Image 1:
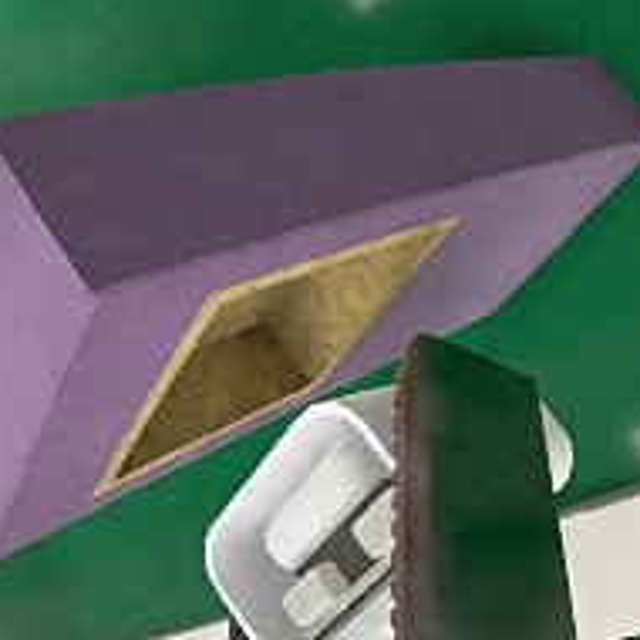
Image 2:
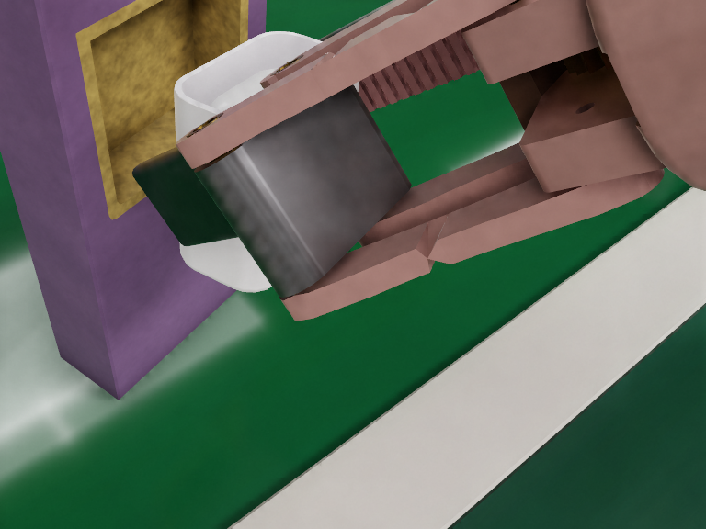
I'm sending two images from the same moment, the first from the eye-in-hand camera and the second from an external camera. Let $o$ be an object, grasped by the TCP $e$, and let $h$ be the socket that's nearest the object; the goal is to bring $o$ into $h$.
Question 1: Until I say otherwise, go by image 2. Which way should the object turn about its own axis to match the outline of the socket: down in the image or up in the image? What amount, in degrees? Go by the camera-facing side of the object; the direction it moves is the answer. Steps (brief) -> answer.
Across its leading end, its midline runs from (219, 216) to (221, 54)
Matched to the socket, that would run from (227, 209) to (212, 60)
So it's rolled about 9° up in the image
Answer: 9° down
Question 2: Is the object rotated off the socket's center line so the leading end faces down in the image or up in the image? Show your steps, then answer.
Leading end at (220, 141)
10 mm back along its center line: (254, 155)
If it were straight, that would be at (252, 160)
The difference has a component of 5.0 px up in the image
At about 4.21 px/mm, that's 5.0 / 4.21 = 1.2 mm
Its rear end leans asin(1.2 / 10) = 7° that way, so its leading end points down in the image
Answer: Down
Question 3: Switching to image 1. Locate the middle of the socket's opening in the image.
(275, 353)
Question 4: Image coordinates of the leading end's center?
(347, 443)
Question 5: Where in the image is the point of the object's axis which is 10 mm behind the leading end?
(383, 490)
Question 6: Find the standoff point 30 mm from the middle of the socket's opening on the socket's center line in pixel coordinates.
(388, 501)
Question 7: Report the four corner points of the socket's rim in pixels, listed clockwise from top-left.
(220, 303), (444, 227), (311, 385), (111, 482)
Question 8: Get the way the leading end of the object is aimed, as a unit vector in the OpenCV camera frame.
[-0.60, -0.75, 0.26]
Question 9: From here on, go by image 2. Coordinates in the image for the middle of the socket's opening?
(177, 85)
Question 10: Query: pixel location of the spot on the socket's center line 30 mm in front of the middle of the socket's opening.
(272, 139)
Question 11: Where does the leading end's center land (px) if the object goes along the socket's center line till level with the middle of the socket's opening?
(165, 109)
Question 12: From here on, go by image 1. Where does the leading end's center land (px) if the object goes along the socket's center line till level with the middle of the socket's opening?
(284, 360)
